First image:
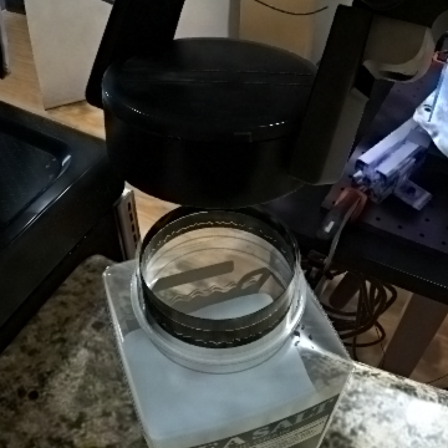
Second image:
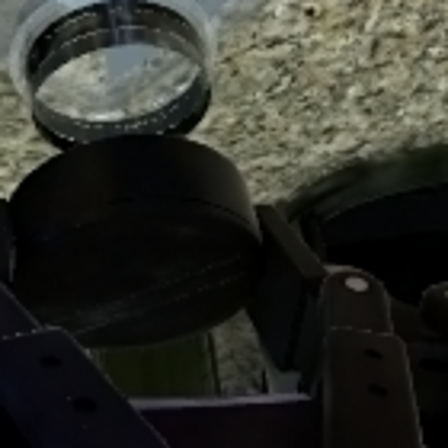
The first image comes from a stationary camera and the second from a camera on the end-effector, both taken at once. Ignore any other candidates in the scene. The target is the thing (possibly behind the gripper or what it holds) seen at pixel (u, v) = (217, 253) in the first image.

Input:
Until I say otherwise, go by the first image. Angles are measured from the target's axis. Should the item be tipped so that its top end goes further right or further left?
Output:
left
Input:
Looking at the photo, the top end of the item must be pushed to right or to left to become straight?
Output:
left
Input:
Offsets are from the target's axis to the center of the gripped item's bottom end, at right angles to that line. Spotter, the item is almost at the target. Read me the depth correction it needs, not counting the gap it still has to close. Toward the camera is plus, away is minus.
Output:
+6.7 mm
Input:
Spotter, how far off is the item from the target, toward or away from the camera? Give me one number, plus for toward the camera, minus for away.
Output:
-6.7 mm
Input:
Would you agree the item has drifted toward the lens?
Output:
No
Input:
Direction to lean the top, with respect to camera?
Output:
Toward the camera.
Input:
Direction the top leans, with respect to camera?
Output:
Away from the camera.
